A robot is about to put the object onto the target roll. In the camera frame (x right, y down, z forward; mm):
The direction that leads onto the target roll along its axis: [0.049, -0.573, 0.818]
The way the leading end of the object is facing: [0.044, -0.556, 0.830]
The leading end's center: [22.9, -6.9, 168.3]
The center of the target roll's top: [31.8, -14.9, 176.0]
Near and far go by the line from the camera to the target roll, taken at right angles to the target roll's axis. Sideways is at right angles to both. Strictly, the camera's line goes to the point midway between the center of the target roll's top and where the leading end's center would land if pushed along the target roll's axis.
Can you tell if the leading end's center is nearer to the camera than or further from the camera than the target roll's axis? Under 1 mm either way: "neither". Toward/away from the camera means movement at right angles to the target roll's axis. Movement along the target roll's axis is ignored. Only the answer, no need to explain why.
neither

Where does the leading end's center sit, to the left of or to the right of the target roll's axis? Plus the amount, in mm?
left, 8.6 mm

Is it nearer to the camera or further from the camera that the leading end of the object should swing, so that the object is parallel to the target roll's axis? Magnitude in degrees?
nearer, 1 deg

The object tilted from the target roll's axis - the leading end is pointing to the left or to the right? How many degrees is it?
left, 1 deg
